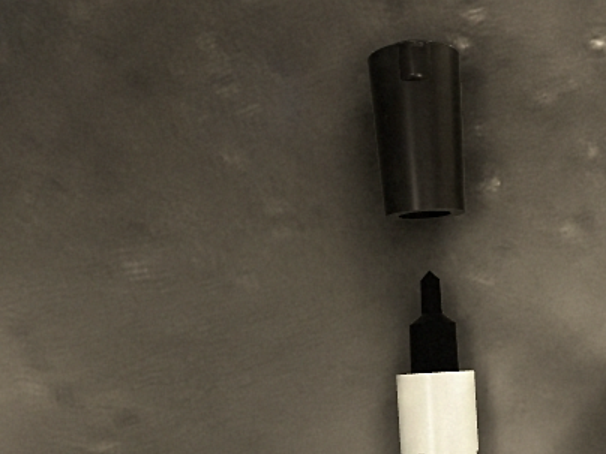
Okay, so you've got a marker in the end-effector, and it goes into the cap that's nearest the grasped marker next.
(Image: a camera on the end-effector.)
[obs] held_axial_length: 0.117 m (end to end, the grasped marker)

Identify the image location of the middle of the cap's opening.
(425, 214)
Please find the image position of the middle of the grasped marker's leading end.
(429, 270)
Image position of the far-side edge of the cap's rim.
(425, 218)
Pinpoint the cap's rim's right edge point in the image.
(452, 212)
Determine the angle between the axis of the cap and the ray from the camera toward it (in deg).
82°
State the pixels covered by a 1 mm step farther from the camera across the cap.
0.7
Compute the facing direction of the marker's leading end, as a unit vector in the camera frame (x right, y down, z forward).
[-0.06, -1.00, 0.05]
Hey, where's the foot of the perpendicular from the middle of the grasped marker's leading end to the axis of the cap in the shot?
(429, 268)
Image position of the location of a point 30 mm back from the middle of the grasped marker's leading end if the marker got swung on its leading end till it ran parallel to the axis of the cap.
(440, 416)
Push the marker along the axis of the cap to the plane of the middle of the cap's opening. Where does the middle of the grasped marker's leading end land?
(425, 217)
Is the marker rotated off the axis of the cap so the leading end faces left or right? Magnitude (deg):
right, 1°
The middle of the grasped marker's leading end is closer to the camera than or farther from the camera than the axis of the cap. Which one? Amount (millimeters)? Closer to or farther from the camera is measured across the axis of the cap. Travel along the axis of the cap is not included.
Hard to tell from this view: probably between 3.0 mm closer and 7.0 mm farther. A closer look or another angle would help.
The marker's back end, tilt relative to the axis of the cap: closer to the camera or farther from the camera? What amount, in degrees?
closer, 3°
